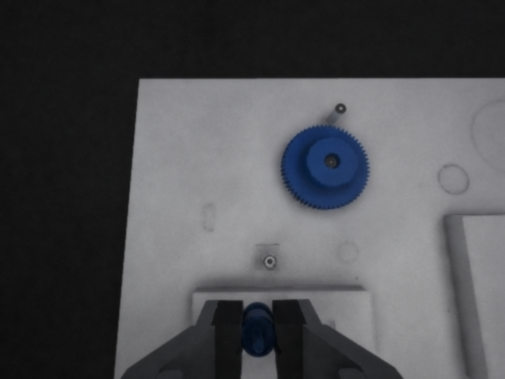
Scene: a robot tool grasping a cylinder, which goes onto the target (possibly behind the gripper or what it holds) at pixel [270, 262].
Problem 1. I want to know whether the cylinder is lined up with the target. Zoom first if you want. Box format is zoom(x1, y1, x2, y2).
zoom(160, 199, 340, 379)
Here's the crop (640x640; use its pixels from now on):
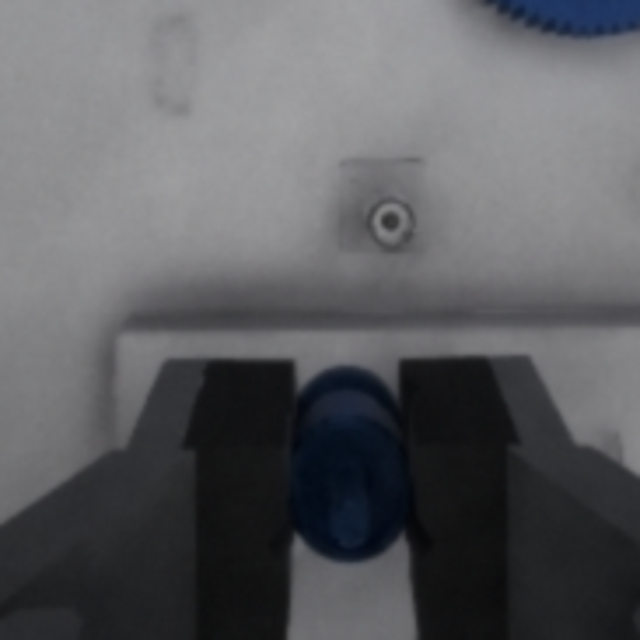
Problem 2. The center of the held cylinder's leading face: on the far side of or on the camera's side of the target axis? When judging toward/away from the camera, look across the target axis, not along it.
Far side
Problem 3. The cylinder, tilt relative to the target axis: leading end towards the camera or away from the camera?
Away
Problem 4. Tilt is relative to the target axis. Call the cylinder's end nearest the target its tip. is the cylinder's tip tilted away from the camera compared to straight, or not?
yes
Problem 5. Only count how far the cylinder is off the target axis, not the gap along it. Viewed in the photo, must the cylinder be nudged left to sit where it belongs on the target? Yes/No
No
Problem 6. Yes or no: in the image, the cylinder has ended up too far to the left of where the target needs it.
Yes
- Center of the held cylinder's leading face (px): (345, 429)
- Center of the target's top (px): (391, 223)
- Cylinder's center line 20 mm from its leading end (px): (348, 512)
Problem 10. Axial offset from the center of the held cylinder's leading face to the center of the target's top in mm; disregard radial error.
Unclear when looking along the axis: roughly 26 to 40 mm. A side view would settle it.
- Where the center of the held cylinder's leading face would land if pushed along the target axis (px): (338, 326)
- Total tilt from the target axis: 6°
